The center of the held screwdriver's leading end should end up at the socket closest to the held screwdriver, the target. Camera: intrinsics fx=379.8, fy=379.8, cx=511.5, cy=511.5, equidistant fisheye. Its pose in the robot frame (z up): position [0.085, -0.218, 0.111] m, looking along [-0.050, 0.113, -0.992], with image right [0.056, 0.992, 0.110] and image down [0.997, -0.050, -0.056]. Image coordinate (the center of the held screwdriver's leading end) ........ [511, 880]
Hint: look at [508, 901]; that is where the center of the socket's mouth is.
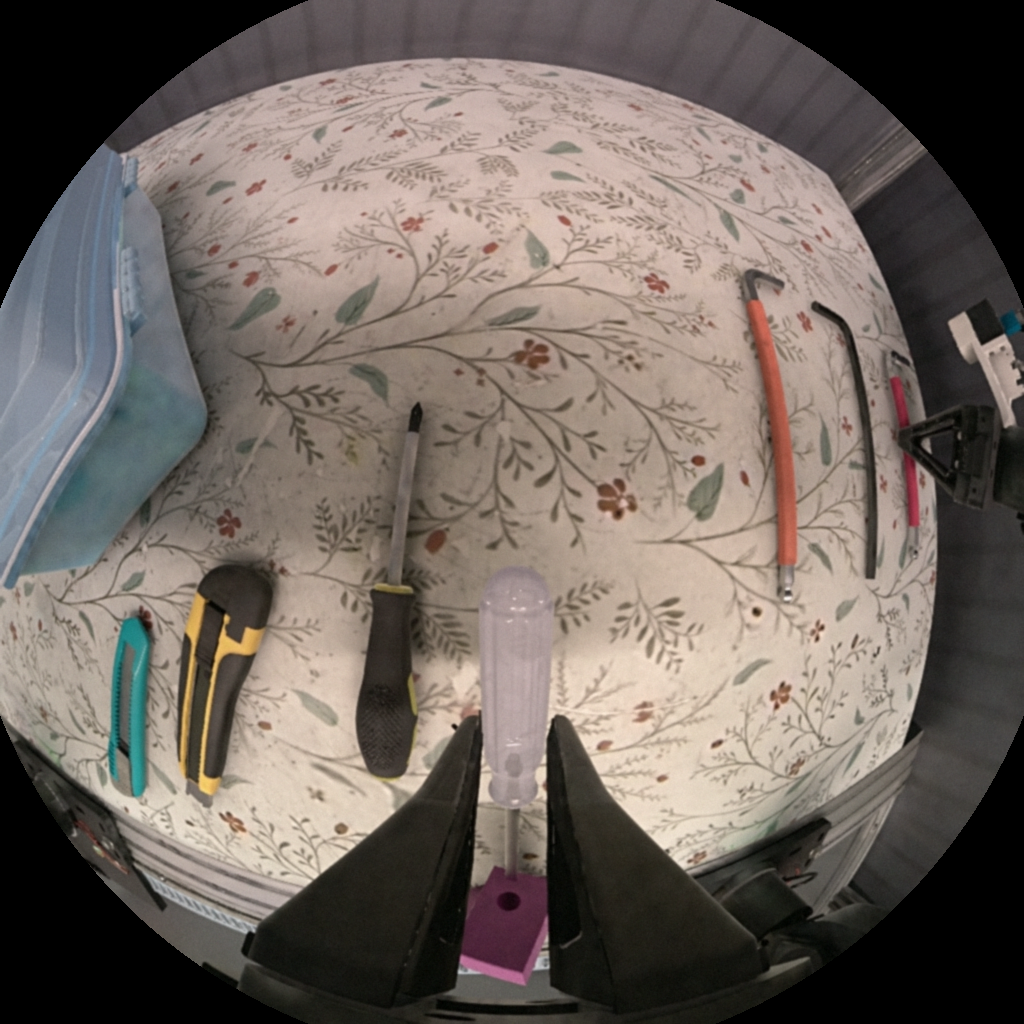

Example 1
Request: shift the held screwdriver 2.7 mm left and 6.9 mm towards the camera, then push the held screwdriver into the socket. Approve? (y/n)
No. Swing the held screwdriver's back end 3 degrees left, pivoting on its leading end. Then make that move, and slide it straight in.

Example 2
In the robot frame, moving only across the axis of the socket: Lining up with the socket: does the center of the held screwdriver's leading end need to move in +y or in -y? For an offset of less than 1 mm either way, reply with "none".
-y

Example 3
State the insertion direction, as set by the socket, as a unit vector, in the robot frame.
[0.97, 0.02, -0.26]

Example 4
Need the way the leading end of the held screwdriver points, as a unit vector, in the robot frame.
[0.97, -0.04, -0.24]
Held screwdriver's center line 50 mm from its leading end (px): [512, 826]
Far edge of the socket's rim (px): [506, 891]
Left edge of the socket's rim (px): [496, 902]
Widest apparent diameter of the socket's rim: 24 px
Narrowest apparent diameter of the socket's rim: 19 px
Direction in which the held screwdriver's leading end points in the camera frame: [-0.01, 0.98, 0.19]
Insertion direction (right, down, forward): [0.05, 0.98, 0.21]
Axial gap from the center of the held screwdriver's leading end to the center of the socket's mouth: 11.2 mm
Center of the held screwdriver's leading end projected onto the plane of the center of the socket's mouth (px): [512, 888]
